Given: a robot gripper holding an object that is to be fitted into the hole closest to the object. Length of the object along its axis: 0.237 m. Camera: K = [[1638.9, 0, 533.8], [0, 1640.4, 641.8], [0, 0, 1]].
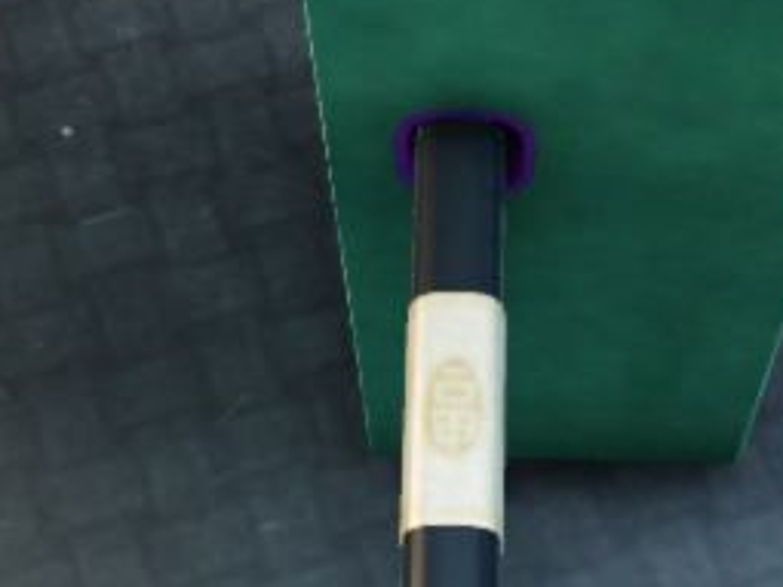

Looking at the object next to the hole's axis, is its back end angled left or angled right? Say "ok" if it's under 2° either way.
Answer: ok
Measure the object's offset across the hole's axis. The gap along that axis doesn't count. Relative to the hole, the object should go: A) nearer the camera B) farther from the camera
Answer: B
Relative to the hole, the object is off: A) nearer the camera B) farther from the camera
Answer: A
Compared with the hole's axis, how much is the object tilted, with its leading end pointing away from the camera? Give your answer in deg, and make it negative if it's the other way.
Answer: 3
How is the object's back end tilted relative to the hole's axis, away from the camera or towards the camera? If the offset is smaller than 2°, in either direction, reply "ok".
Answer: towards
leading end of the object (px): [460, 140]
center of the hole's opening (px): [465, 155]
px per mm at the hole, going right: 11.8
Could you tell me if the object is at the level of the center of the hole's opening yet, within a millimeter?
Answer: yes
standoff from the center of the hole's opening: 0.8 mm
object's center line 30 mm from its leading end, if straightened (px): [449, 472]
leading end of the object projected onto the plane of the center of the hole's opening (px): [461, 131]
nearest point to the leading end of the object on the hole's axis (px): [465, 163]
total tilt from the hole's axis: 3°
